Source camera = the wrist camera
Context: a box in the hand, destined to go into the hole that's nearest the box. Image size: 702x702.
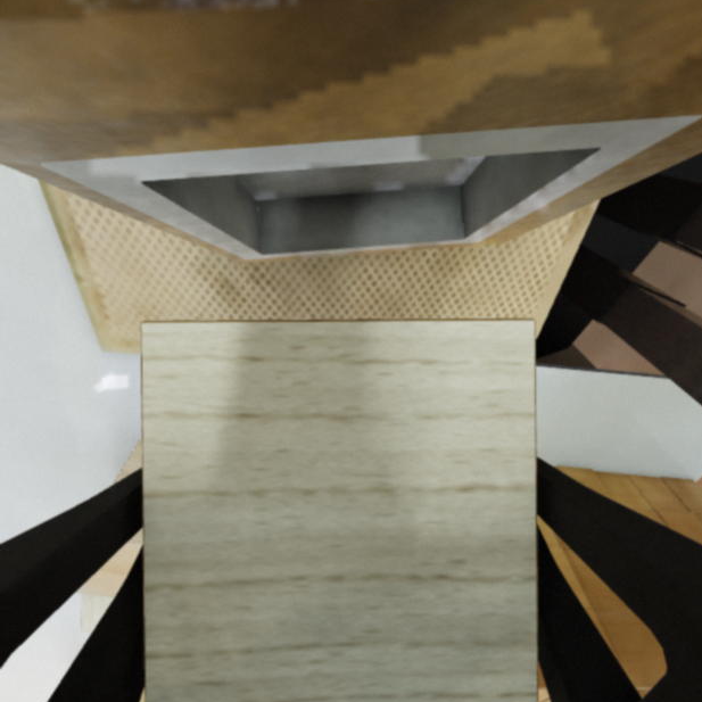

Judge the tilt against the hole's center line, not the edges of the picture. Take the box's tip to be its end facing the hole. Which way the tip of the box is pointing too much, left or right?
It points too much to the right.
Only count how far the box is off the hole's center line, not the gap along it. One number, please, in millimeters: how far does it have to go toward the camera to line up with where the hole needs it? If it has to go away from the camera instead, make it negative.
+5.1 mm
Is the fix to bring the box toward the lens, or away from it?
Toward the lens, 5.1 mm.
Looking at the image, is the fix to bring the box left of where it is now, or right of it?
The fix is to bring it right.
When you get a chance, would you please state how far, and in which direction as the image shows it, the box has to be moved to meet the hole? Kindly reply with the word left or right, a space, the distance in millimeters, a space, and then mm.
right 9.3 mm
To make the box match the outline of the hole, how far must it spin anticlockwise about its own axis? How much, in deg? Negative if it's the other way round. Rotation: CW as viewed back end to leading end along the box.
1
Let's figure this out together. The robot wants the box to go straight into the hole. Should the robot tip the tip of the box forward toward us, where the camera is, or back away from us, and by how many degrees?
Forward toward us, 6 degrees.
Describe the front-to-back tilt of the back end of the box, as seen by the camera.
Leaning toward the camera
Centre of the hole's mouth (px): [366, 222]
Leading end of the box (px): [345, 329]
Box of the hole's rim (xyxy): [138, 147, 603, 254]
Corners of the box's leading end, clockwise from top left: [138, 319], [537, 317], [440, 334], [252, 335]
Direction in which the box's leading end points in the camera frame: [-0.01, -1.00, 0.00]
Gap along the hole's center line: 32.3 mm
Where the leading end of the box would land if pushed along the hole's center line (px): [336, 228]
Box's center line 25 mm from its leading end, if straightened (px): [351, 403]
